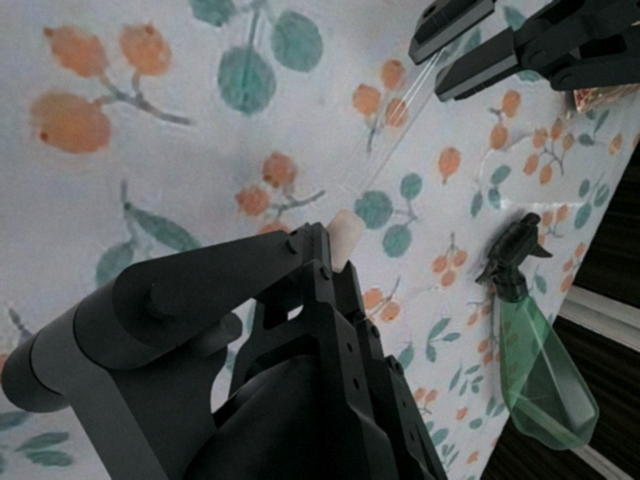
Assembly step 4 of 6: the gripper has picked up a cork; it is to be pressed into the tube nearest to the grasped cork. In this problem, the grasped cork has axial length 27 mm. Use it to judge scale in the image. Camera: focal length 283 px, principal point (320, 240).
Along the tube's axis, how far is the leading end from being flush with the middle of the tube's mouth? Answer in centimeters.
1.3 cm

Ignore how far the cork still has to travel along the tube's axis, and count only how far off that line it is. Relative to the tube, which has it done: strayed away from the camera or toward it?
toward

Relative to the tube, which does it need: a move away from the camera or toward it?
away

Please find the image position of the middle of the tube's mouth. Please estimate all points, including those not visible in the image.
(346, 189)

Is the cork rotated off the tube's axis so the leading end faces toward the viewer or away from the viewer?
Away

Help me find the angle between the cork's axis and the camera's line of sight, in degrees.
67°

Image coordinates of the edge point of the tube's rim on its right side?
(359, 198)

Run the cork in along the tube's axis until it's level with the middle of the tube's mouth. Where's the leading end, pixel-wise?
(366, 198)

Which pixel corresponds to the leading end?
(352, 218)

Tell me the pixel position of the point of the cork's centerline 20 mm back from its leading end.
(331, 250)

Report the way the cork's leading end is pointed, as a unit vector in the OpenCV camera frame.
[0.55, -0.79, 0.27]
